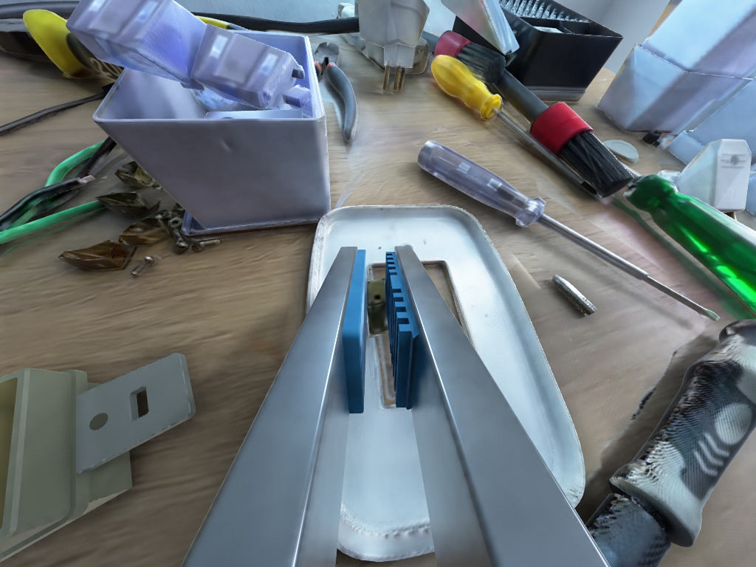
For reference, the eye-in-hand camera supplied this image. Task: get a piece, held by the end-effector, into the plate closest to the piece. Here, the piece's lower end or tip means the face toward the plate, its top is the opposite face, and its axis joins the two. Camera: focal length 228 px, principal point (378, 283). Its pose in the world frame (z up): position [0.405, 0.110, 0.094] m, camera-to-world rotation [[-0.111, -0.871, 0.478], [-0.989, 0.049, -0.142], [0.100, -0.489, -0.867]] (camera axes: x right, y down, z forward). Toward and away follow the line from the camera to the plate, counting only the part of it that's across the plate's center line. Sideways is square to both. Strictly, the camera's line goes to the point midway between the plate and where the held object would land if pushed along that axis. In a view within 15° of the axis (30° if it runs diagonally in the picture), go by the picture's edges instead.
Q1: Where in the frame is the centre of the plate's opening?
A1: (424, 316)

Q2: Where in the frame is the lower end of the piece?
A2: (376, 311)

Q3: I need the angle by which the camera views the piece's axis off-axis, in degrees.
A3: 21

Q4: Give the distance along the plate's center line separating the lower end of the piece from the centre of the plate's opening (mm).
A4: 2.2

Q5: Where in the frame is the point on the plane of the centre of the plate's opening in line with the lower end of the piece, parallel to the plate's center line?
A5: (375, 313)

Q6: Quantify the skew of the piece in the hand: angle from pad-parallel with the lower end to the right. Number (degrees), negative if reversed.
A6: -5

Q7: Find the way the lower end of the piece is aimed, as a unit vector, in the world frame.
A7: [0.04, 0.00, -1.00]

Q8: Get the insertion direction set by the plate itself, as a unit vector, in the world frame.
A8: [0.00, 0.00, -1.00]

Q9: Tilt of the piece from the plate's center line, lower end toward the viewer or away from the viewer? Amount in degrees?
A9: 2 degrees away

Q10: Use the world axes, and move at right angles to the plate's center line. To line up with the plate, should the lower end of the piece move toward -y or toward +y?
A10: -y

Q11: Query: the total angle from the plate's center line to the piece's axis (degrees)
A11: 2
